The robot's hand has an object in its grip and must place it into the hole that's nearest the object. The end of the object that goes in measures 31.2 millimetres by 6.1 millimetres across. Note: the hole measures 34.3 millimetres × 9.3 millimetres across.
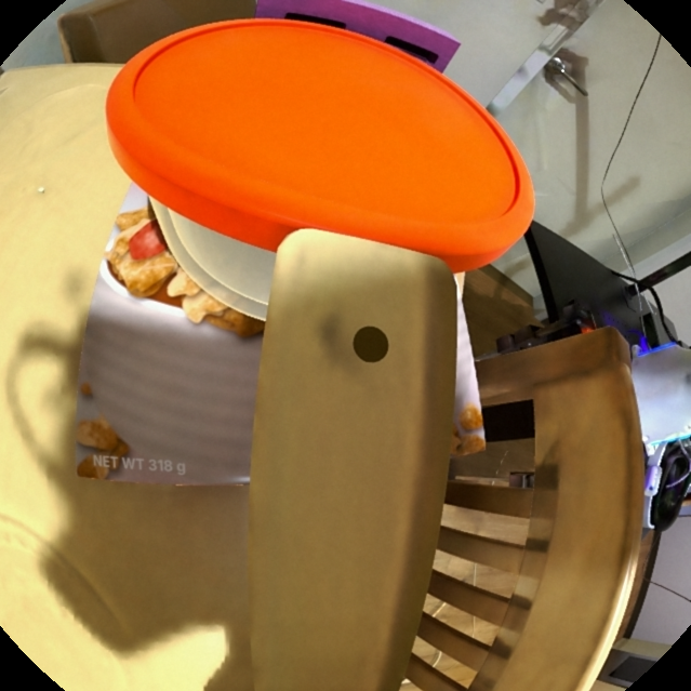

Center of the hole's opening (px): (314, 23)
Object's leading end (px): (372, 250)
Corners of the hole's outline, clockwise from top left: (286, 11), (347, 23), (342, 36), (282, 25)
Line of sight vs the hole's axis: 12.5 deg
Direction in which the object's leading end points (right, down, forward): [0.09, -0.97, 0.25]
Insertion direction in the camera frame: [-0.05, -0.95, 0.29]
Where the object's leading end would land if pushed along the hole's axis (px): (339, 22)
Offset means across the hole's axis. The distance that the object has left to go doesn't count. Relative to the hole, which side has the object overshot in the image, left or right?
Right
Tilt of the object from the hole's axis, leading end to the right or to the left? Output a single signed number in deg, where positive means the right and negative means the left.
+7.6
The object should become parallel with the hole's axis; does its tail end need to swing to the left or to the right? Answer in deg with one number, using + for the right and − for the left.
+7.6
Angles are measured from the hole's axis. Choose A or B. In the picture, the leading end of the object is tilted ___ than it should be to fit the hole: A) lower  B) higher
B
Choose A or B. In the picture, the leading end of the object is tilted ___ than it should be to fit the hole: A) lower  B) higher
B
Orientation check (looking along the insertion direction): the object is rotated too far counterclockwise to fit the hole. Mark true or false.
True
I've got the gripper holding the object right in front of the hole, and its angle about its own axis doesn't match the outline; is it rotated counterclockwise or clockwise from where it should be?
It's rotated 3.8° counterclockwise from where it should be.
